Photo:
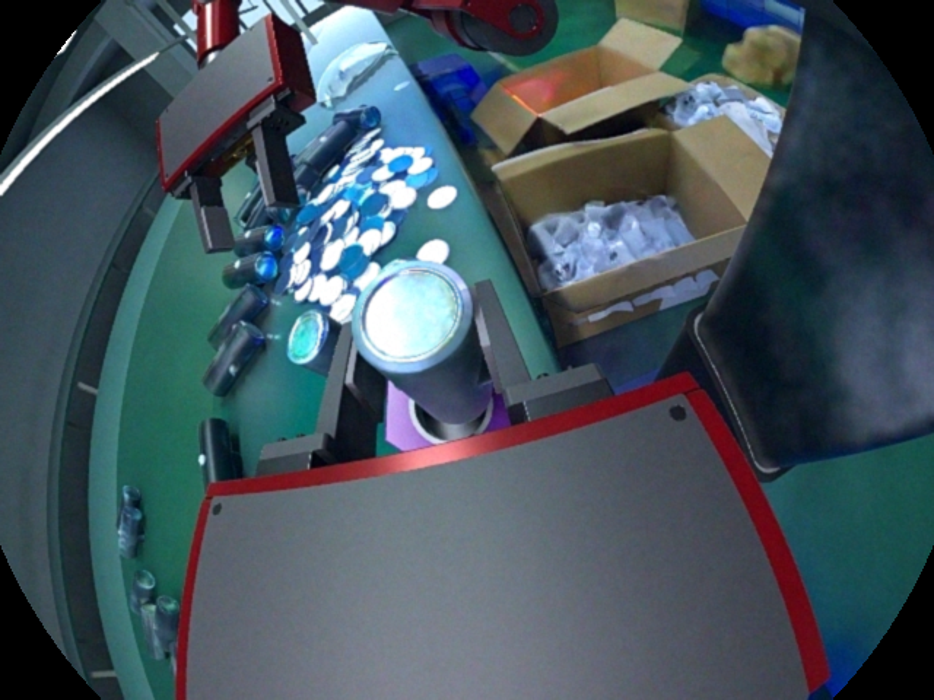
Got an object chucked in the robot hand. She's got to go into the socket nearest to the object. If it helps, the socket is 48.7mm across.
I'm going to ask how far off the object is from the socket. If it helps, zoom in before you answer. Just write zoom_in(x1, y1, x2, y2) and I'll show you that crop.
zoom_in(360, 260, 580, 480)
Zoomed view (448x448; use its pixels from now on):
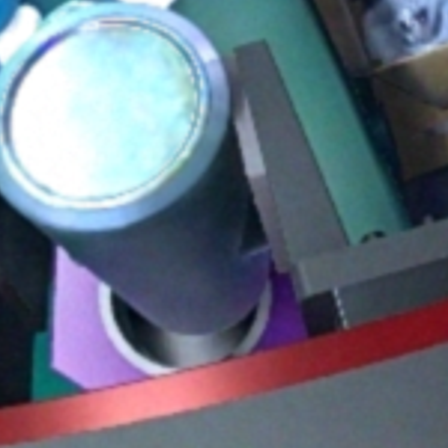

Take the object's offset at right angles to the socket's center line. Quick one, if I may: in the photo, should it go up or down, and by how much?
Down, 9.5 mm

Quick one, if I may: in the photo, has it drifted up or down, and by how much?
Up, 9.5 mm

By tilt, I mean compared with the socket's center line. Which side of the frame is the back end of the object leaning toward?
Left

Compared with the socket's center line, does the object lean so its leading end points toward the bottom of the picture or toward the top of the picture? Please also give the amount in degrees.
down, 6 deg

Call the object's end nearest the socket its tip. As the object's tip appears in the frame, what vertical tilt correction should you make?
Tip tilted up
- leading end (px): [196, 264]
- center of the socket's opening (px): [184, 294]
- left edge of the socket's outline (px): [109, 294]
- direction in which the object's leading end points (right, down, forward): [0.13, 0.36, 0.92]

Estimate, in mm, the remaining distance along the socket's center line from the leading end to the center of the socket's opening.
Unclear from nearly end-on: probably 0 to 8 mm. A look from the side would help.
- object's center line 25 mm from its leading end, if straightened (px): [188, 250]
